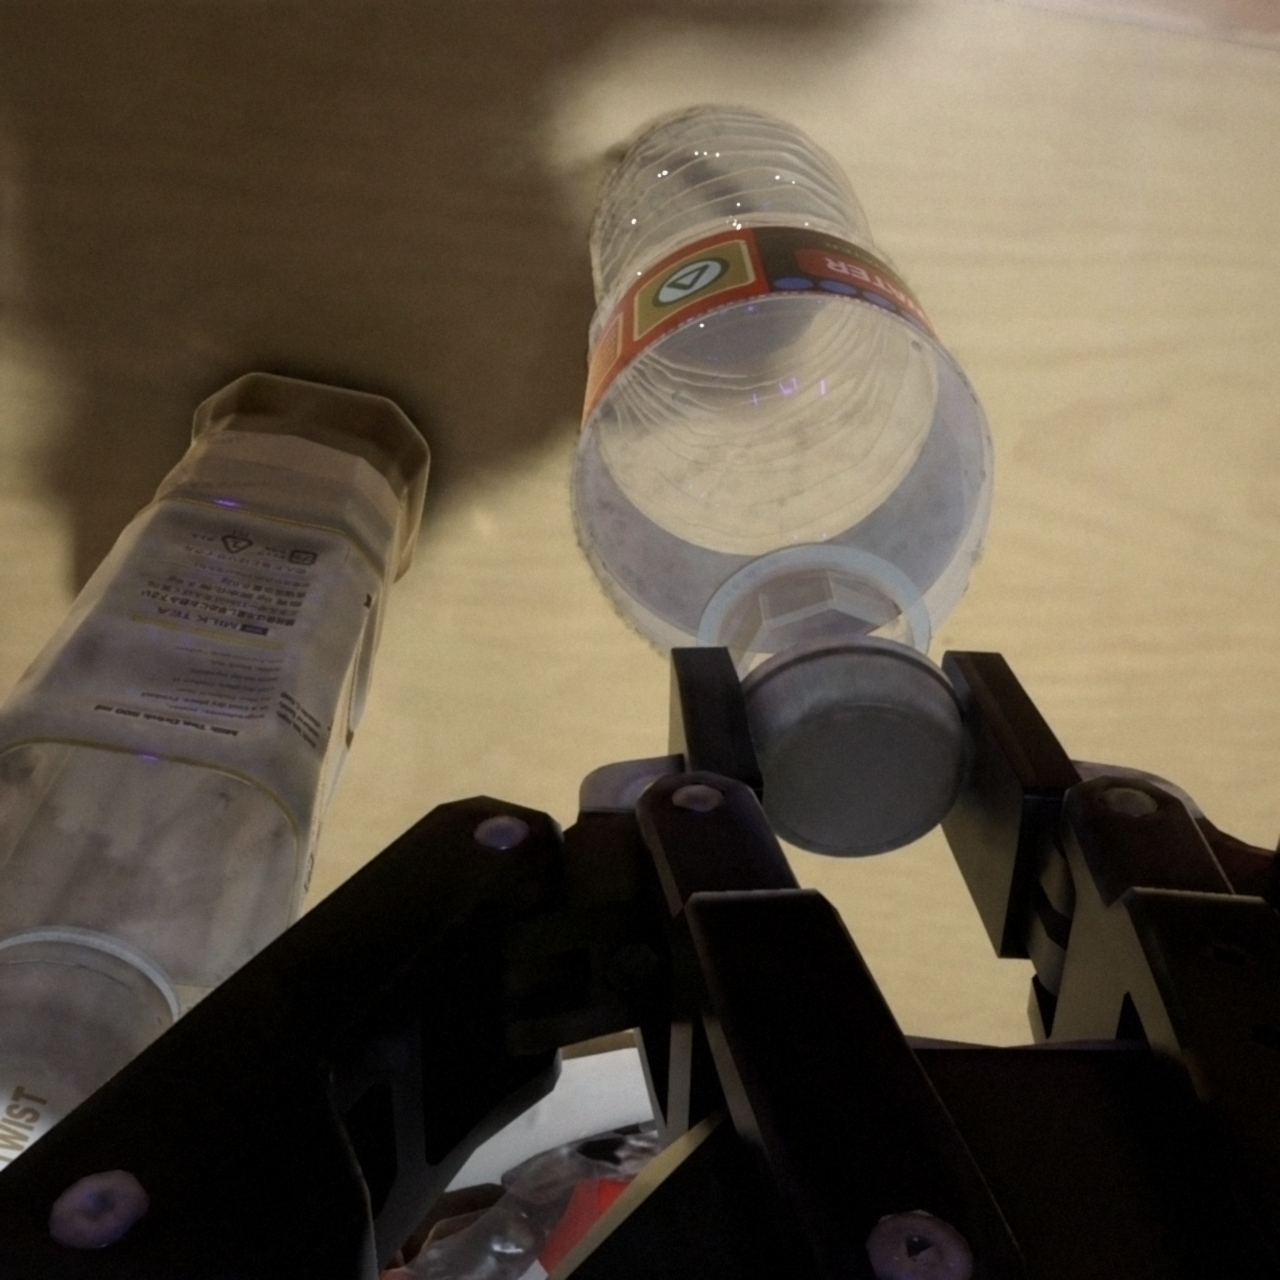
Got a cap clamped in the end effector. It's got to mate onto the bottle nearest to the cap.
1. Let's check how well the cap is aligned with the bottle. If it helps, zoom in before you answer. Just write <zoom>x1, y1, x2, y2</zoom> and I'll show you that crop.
<zoom>600, 490, 970, 860</zoom>
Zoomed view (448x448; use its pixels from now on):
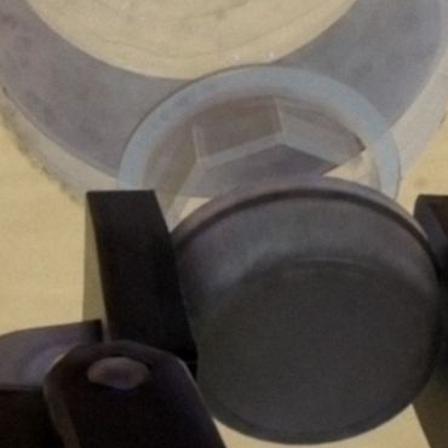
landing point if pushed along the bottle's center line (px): [280, 245]
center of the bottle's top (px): [273, 229]

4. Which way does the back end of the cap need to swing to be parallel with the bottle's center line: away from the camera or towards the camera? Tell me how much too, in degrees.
2 degrees away
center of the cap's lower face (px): [290, 287]
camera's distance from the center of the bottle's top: 16.9 cm
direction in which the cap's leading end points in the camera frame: [-0.01, -0.52, 0.85]

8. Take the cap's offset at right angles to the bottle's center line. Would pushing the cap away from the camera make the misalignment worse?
Yes

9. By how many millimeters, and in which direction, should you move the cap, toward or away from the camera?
2.2 mm toward the camera
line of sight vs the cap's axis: 36 degrees

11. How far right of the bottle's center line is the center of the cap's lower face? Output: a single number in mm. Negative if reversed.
0.4
